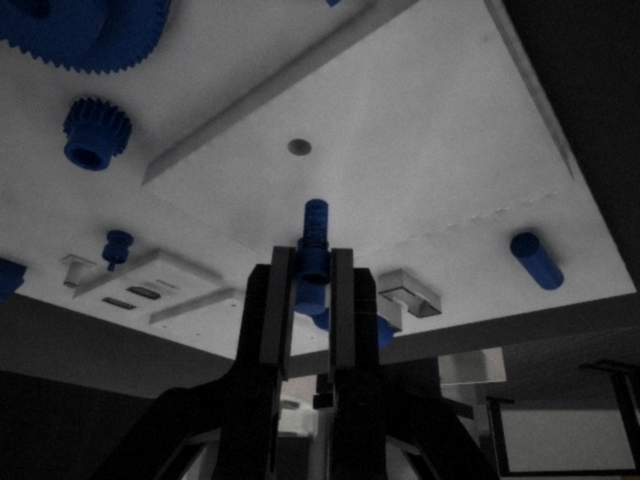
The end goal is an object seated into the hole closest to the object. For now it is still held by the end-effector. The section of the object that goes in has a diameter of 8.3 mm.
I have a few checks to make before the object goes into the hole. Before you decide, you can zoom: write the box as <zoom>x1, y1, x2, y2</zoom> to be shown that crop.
<zoom>230, 100, 410, 280</zoom>
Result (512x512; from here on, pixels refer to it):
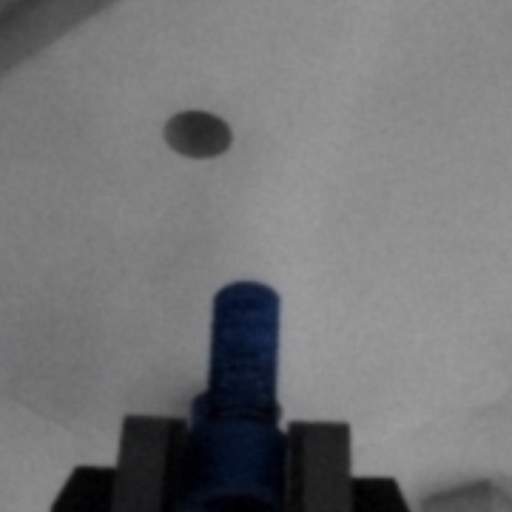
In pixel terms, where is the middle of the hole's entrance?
[197, 136]
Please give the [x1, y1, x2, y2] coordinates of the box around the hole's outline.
[163, 112, 231, 158]
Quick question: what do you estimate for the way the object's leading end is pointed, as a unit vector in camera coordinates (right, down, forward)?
[0.05, -0.87, 0.50]
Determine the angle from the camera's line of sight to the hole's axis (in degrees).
48.0°
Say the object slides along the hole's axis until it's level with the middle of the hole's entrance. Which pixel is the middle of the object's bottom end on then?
[256, 151]
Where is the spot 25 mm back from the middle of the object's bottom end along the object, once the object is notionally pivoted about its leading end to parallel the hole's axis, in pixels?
[235, 478]
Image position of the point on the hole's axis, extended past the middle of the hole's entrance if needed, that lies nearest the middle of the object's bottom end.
[183, 284]
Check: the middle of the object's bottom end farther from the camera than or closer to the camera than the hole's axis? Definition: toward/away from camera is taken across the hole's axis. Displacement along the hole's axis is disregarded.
Farther
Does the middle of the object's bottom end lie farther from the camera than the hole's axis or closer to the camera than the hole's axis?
Farther
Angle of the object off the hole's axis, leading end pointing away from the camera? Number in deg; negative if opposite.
-0.3
